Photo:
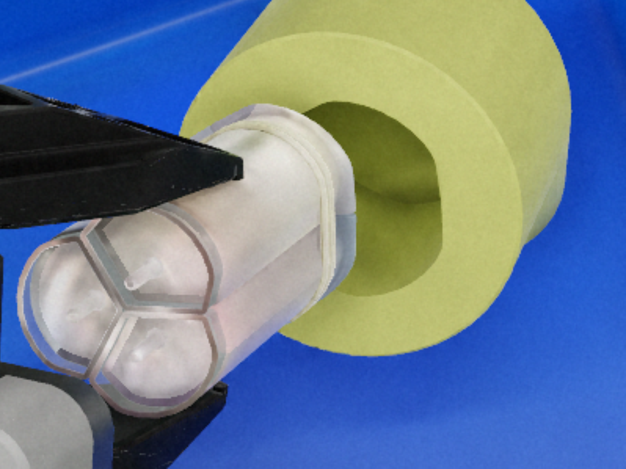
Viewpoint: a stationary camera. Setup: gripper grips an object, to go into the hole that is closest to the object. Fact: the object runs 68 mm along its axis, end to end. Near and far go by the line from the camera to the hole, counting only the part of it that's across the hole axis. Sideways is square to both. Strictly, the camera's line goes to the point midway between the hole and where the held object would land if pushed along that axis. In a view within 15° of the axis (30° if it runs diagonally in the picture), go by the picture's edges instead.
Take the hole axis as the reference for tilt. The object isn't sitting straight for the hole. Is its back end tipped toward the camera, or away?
Toward

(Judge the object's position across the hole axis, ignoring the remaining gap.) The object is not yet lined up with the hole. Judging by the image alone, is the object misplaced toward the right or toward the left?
Toward the left

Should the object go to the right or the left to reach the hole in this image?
The right

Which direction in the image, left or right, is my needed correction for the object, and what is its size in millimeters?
Right, 12 mm

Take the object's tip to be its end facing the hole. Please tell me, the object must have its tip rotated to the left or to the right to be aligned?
To the left.
